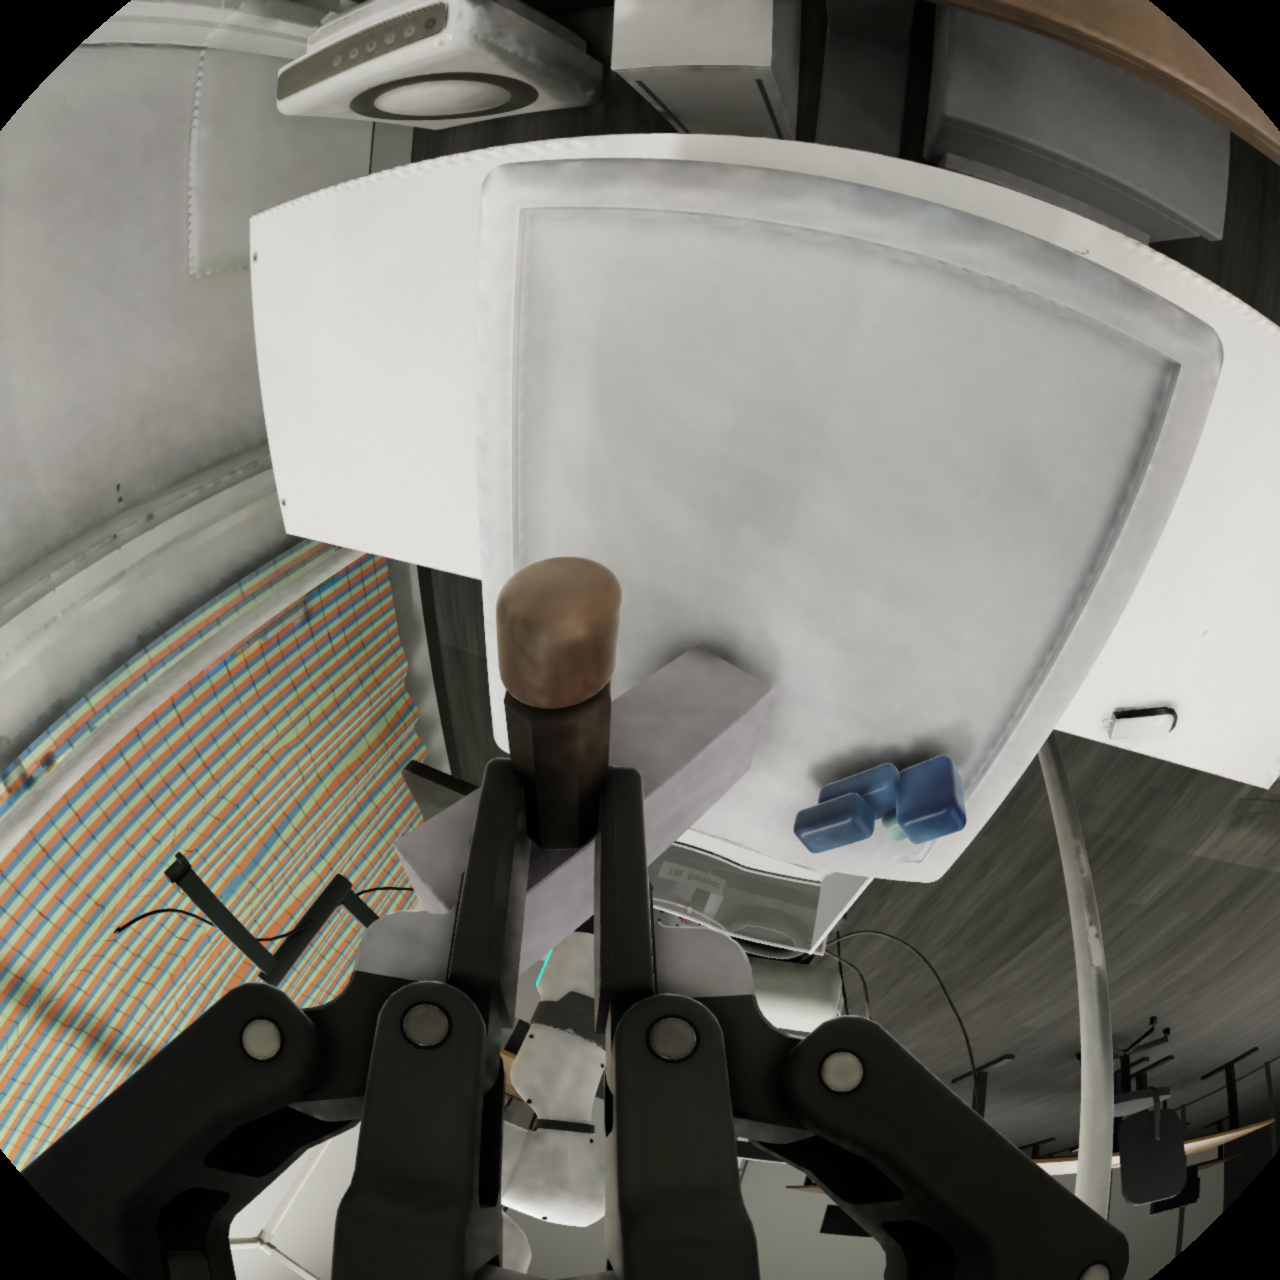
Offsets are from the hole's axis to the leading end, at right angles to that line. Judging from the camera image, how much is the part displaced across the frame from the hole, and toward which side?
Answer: 10.1 mm toward the right
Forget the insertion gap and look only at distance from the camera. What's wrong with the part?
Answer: Too close to the camera.
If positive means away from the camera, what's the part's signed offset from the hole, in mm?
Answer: -5.3 mm
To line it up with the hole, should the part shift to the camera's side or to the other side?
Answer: the other side
